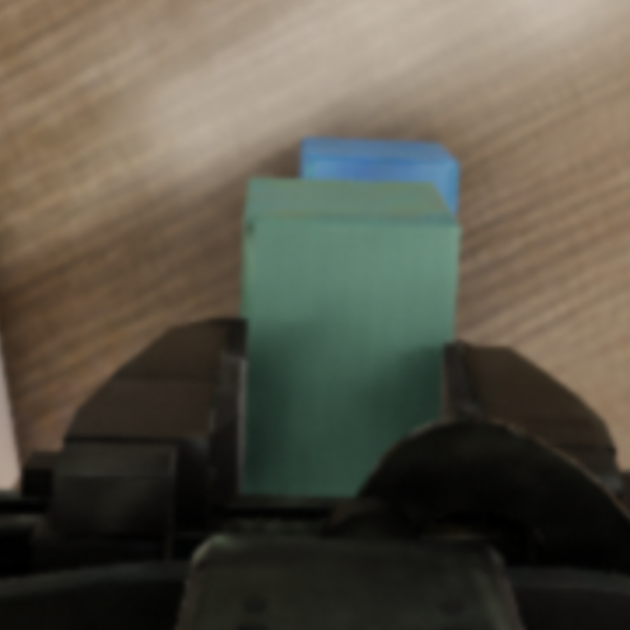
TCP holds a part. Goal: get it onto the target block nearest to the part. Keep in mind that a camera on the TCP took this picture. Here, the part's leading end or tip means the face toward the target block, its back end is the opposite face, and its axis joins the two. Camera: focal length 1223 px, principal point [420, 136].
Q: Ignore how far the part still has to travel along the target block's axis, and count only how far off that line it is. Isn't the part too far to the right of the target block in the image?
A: No

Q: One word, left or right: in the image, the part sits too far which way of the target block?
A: left

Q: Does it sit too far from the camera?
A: No.
